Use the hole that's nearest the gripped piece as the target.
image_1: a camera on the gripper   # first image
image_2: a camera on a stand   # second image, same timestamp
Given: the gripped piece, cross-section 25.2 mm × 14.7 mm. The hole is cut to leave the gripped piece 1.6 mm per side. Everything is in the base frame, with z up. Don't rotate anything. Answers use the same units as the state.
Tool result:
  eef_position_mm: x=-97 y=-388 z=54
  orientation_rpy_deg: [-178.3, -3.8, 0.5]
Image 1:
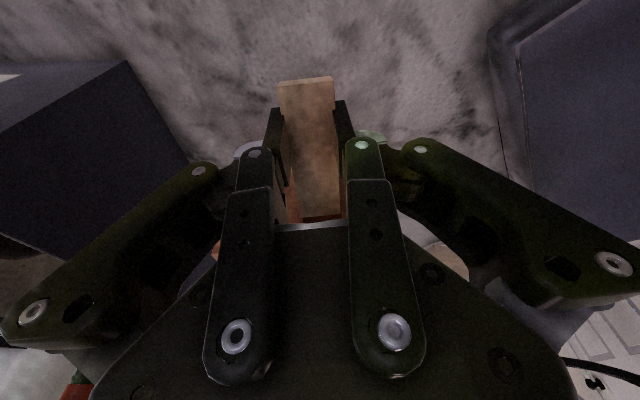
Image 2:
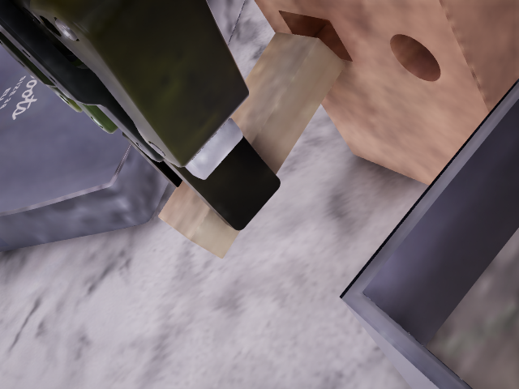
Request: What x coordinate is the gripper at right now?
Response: -97
